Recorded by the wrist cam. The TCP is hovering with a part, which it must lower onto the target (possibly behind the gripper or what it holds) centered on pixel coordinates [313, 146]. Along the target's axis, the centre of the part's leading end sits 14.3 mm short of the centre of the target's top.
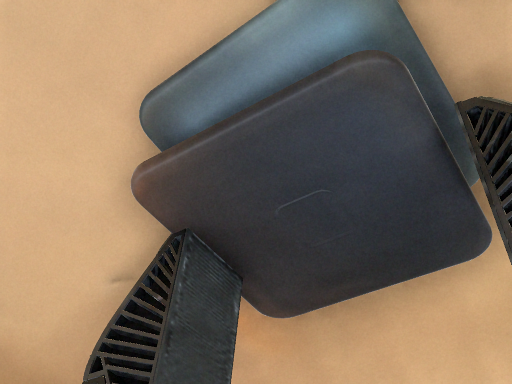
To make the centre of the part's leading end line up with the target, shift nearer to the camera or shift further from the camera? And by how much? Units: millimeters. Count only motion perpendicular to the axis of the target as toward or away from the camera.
nearer, 11.9 mm
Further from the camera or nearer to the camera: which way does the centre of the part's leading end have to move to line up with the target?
nearer
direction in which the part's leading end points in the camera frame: [0.04, -0.69, 0.72]
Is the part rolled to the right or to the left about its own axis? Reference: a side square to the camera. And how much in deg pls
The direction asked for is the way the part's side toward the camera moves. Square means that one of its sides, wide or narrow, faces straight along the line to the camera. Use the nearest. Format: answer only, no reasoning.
left, 27 degrees
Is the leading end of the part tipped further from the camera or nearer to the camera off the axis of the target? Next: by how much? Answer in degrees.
nearer, 11 degrees
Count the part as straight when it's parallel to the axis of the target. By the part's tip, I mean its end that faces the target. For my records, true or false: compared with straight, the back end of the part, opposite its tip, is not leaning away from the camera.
False
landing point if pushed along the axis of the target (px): (313, 182)
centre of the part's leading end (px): (315, 211)
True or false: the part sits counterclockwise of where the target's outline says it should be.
False.
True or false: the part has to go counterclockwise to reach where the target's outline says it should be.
True.
